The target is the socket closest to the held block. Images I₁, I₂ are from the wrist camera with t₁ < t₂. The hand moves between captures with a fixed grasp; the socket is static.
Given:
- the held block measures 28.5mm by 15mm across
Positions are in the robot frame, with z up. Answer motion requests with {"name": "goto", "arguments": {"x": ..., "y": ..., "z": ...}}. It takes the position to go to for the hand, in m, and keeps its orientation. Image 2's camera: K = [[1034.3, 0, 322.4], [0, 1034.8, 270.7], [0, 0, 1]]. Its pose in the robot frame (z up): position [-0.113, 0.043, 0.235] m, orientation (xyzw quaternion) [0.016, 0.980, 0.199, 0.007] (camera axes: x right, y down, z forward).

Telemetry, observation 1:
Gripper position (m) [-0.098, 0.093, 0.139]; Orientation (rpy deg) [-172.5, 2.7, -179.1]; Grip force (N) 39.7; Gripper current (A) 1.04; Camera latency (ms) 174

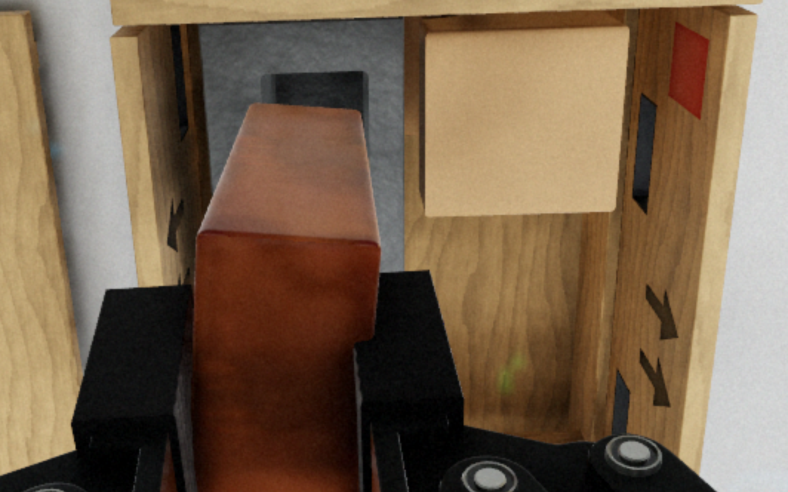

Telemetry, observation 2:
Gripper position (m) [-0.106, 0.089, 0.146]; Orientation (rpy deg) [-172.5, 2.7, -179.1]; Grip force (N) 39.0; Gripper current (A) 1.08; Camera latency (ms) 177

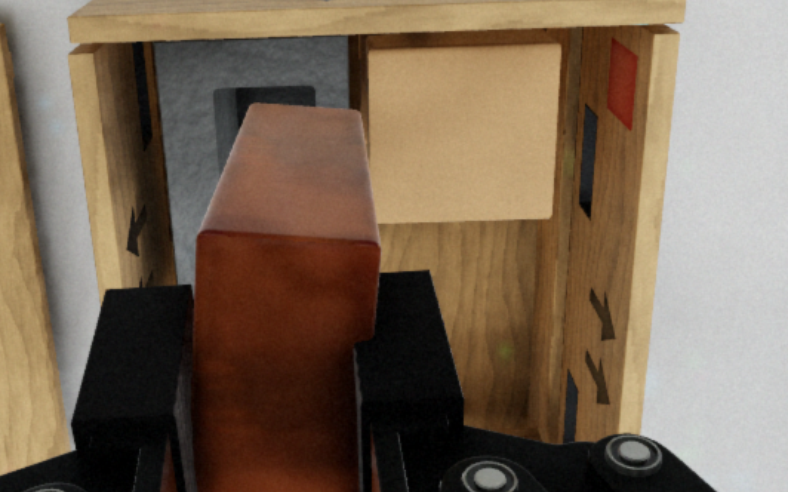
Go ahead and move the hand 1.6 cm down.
{"name": "goto", "arguments": {"x": -0.106, "y": 0.089, "z": 0.130}}
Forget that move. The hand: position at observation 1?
[-0.098, 0.093, 0.139]
